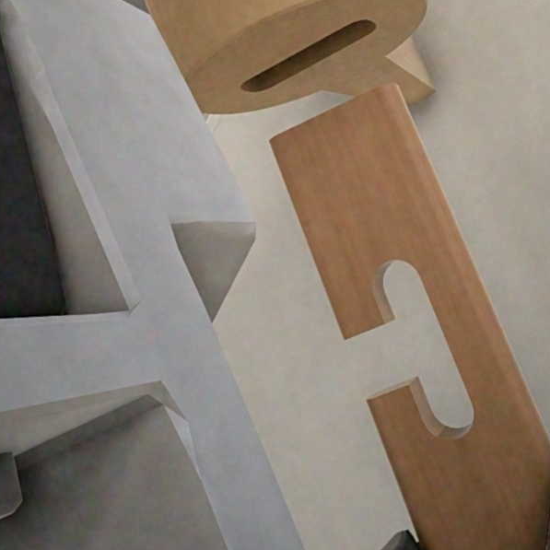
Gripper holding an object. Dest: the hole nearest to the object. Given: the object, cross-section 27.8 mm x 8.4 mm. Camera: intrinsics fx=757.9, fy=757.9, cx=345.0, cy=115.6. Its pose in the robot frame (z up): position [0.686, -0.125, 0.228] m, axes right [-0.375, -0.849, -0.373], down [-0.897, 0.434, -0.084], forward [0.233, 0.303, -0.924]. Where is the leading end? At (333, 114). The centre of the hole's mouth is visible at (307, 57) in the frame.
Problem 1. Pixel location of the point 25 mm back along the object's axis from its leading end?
(381, 233)
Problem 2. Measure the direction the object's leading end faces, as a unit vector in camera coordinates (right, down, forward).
[-0.37, -0.90, 0.25]
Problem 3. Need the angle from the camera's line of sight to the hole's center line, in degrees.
71
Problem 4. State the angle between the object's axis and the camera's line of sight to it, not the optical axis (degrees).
75
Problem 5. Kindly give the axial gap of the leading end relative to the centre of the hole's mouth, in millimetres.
13
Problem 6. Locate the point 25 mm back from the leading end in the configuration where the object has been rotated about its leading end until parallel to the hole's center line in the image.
(382, 233)
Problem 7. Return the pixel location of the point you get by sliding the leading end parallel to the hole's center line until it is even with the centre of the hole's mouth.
(309, 57)
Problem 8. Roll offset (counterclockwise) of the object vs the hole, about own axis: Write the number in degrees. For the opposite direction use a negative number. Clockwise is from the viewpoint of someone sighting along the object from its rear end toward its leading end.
-6
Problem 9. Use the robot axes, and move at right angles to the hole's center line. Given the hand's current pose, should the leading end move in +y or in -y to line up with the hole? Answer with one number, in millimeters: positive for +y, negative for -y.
0
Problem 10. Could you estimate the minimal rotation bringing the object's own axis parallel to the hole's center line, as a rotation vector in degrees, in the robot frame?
[0, -1, 0]
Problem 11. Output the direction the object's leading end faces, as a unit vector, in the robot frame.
[1.00, 0.00, -0.02]
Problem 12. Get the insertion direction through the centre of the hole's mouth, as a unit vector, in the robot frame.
[1.00, 0.00, 0.00]
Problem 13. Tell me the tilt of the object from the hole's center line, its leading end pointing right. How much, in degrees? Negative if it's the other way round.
1
